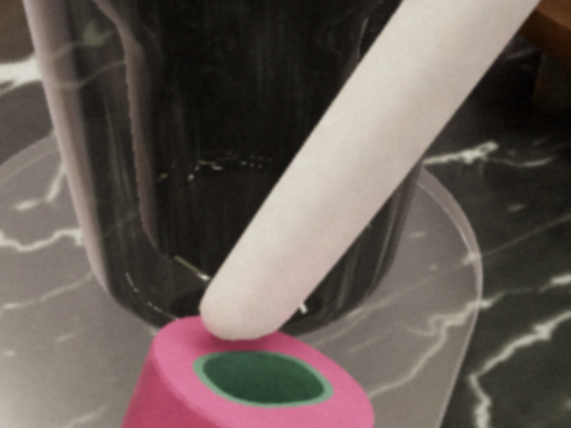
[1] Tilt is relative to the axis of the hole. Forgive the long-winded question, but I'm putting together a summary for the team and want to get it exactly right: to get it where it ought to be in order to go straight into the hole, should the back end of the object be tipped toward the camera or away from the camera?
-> Away
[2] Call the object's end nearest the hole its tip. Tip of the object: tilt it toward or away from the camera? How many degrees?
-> Toward, 5°
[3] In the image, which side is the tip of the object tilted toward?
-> Left
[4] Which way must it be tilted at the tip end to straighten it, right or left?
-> right
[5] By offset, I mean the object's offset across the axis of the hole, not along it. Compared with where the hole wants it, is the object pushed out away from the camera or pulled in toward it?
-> Pushed out
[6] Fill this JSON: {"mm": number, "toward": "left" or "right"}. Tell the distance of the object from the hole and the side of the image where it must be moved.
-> {"mm": 6, "toward": "right"}
